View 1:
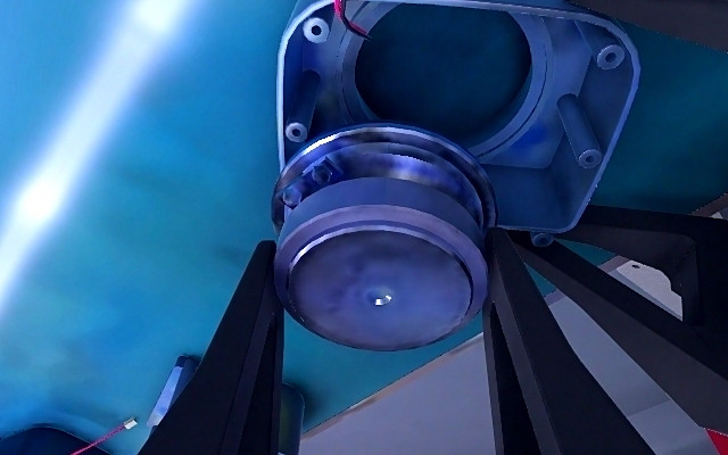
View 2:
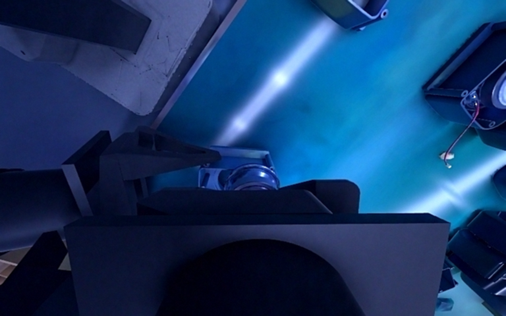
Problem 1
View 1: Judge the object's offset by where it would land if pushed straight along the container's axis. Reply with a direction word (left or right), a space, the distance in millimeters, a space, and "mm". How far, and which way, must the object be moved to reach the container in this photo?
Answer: right 15.3 mm
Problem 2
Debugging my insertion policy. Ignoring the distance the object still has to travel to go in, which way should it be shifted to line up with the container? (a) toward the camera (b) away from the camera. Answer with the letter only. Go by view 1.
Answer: a
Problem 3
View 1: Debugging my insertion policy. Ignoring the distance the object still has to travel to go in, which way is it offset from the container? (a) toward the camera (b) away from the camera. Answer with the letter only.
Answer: b
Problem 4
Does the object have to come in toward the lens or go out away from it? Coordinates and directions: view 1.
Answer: in
